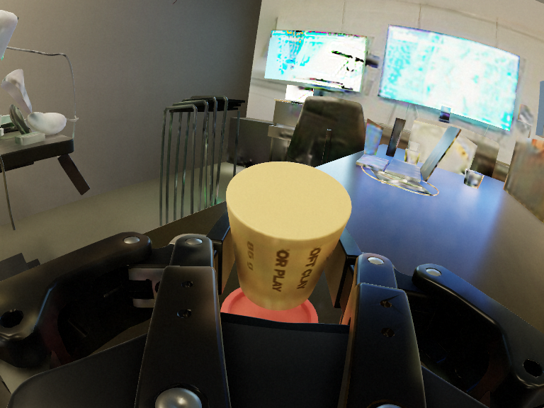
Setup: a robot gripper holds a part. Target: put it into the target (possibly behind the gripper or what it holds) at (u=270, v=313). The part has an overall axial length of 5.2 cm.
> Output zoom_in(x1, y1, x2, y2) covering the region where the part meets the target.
zoom_in(140, 60, 460, 380)
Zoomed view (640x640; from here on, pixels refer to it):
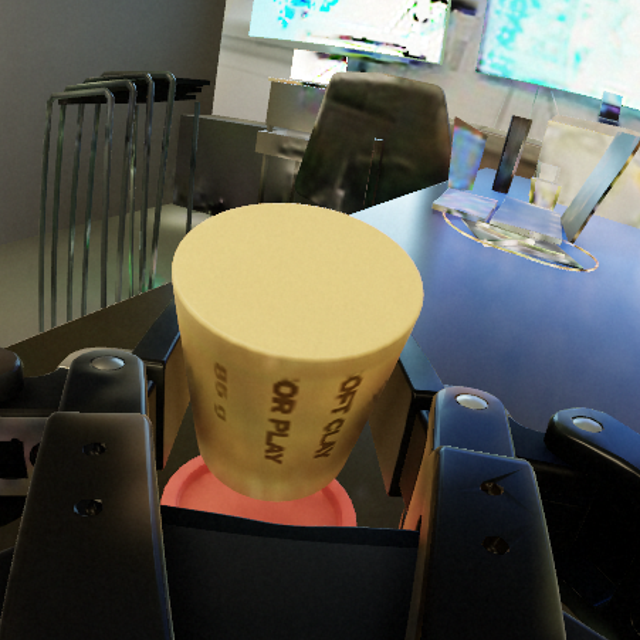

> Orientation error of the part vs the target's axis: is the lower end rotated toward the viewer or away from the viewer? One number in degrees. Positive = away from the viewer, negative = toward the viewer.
17

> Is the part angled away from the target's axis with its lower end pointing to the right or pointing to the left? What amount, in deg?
Right, 1°
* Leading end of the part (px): (273,436)
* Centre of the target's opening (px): (260,507)
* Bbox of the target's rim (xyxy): [176, 454, 342, 571]
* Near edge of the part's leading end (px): (261,502)
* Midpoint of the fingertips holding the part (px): (285,352)
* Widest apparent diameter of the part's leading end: 151 px
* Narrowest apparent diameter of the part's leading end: 122 px
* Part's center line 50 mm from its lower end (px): (298,276)
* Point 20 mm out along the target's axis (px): (270,452)
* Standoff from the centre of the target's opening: 25.4 mm
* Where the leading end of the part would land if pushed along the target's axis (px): (260,507)
